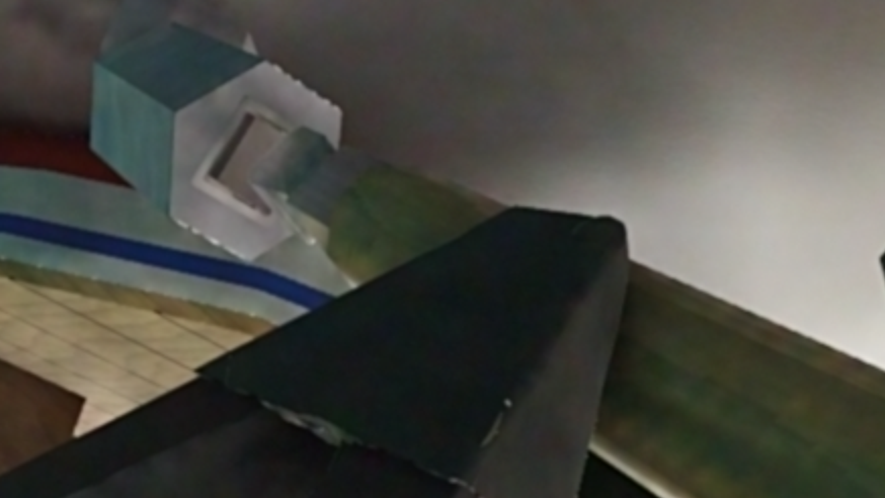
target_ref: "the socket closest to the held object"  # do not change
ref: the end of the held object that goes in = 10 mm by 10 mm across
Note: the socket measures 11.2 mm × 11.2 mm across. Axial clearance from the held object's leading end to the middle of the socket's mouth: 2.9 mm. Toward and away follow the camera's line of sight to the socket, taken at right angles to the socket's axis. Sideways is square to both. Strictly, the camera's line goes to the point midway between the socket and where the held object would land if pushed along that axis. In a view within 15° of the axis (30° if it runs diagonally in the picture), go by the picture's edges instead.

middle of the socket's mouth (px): (257, 162)
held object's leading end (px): (283, 171)
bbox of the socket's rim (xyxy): [201, 105, 311, 218]
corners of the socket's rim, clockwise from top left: (247, 105), (311, 146), (267, 218), (201, 179)
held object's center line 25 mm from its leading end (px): (379, 224)
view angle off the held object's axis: 29°
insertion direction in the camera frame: [-0.44, -0.23, 0.87]
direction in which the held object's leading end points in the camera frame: [-0.46, -0.21, 0.86]
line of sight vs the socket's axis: 27°
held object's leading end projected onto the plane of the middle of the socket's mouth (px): (275, 166)
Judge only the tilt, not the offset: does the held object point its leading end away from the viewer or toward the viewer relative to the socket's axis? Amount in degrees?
1° toward
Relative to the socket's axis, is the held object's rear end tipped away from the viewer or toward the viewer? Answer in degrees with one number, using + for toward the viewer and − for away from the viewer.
-1
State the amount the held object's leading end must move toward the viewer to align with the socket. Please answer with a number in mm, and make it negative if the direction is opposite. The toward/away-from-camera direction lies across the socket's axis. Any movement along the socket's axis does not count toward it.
2.5
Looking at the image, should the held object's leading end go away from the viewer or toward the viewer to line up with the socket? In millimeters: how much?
2.5 mm toward
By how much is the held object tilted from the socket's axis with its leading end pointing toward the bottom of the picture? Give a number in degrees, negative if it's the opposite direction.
1
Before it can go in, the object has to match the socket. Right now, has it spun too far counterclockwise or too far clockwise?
clockwise
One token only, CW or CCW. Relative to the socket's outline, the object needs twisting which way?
CCW
